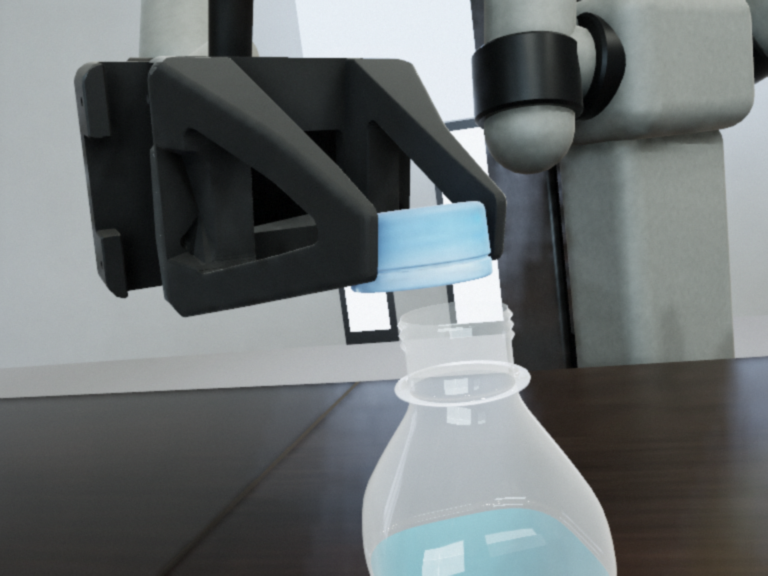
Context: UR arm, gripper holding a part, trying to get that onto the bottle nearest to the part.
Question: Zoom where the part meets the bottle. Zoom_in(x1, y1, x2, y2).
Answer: zoom_in(310, 170, 580, 440)
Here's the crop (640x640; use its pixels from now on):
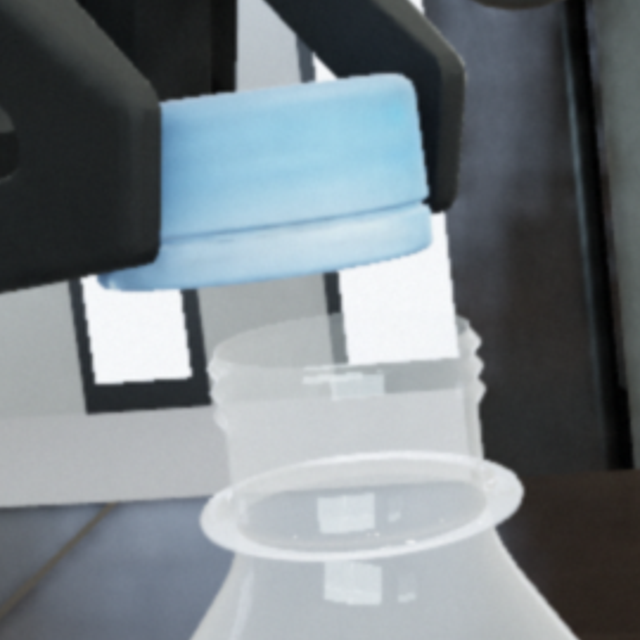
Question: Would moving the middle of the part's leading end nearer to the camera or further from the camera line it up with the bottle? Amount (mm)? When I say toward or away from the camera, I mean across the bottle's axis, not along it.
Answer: Further, 12.0 mm
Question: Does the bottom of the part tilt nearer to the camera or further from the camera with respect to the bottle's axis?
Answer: Nearer
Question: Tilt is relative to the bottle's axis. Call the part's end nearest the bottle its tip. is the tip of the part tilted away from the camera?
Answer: no
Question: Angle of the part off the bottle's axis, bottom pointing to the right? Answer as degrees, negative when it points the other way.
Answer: 0
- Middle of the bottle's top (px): [341, 342]
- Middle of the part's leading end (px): [265, 266]
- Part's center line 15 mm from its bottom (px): [244, 102]
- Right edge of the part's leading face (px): [433, 245]
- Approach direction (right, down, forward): [0.13, 0.98, 0.15]
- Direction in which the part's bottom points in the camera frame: [0.13, 0.99, 0.09]
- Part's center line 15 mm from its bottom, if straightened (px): [245, 102]
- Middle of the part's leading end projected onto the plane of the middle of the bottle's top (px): [278, 376]
